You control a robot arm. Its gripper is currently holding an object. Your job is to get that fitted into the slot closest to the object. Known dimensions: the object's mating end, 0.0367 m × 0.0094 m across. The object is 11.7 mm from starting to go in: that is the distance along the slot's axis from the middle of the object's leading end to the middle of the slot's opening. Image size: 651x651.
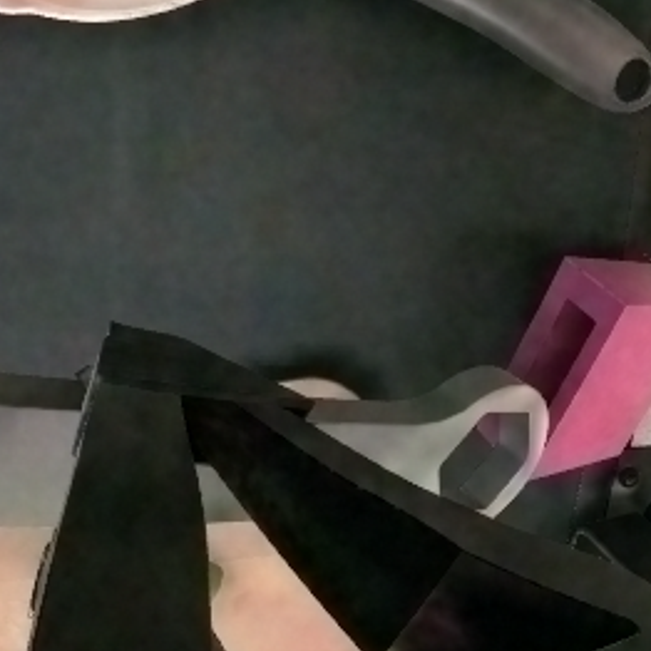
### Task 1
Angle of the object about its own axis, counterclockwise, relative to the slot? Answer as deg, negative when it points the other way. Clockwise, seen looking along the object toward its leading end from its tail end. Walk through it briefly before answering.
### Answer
Across its leading end, its midline runs from (512, 477) to (537, 422)
Matched to the slot, that would run from (508, 474) to (541, 426)
So it's rolled about 11° counterclockwise
Answer: 11
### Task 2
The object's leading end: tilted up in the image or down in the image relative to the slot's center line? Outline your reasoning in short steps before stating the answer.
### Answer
Leading end at (524, 450)
50 mm back along its center line: (356, 455)
If it were straight, that would be at (347, 486)
The difference has a component of 30.5 px up in the image
At about 5.48 px/mm, that's 30.5 / 5.48 = 5.6 mm
Its tail end leans asin(5.6 / 50) = 6° that way, so its leading end points down in the image
Answer: Down
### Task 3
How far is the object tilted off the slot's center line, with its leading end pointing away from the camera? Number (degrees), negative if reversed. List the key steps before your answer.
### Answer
If it were straight, the object would be seen about 41° from end-on
It's seen about 37° from end-on
Its tail end leans 41 - 37 = 4° toward the camera, so its leading end points away from the camera
Answer: 4
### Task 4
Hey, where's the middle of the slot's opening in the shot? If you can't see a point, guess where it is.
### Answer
(546, 374)
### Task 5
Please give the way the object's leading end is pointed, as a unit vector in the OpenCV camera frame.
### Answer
[0.71, 0.13, 0.69]
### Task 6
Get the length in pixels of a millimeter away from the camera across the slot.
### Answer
3.3
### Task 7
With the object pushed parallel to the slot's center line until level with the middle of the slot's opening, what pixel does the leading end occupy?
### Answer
(555, 443)
